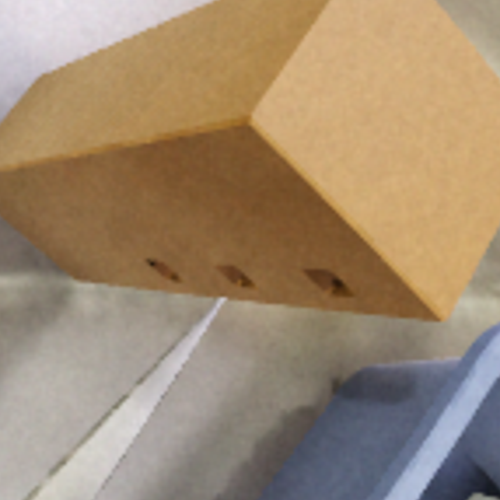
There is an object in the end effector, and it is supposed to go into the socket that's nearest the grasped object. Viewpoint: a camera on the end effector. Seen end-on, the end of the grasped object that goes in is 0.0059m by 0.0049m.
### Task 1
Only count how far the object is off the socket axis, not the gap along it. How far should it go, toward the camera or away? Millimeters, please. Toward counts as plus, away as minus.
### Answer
+3.9 mm
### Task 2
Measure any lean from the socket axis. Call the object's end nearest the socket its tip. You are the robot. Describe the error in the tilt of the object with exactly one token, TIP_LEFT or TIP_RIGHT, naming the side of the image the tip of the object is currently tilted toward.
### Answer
TIP_RIGHT
